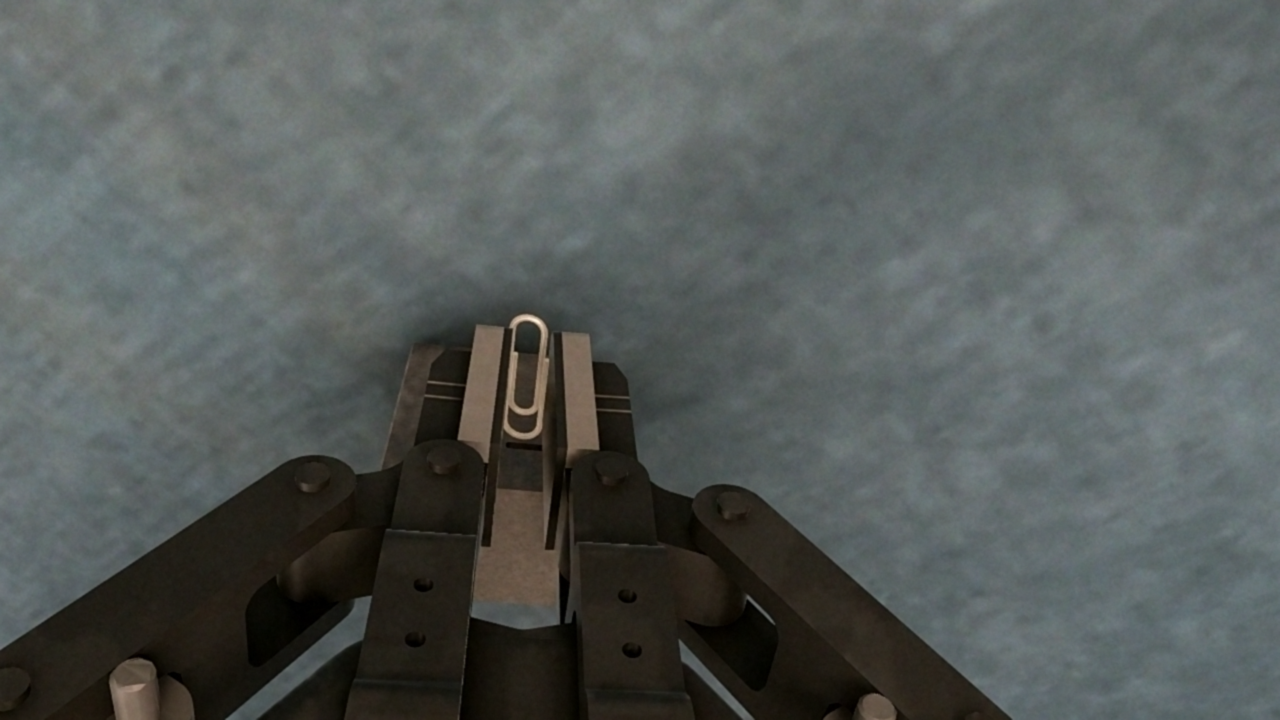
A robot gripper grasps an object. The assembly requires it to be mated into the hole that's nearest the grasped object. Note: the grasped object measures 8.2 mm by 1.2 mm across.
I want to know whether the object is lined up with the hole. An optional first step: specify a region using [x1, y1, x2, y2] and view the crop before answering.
[400, 290, 630, 520]
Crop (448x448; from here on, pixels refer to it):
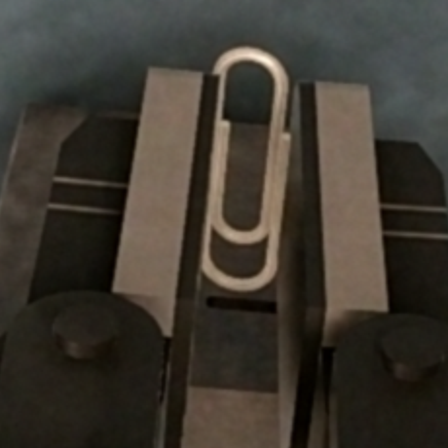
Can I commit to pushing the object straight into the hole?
No. Twist the object 10 degrees counterclockwise, as seen from its rear end. Move the object 1.7 mm right and 4.4 mm away from the camera. Then guide it straight in.
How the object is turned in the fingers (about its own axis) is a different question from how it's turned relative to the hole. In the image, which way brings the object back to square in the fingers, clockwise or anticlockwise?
anticlockwise
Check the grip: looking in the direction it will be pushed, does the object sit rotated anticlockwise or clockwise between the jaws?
It sits rotated clockwise between the jaws.
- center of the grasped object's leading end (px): (234, 288)
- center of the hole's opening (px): (249, 305)
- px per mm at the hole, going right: 9.7
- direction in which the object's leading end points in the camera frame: [-0.14, 0.82, 0.55]
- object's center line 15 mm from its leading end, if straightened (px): (245, 166)
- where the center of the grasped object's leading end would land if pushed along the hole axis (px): (230, 330)
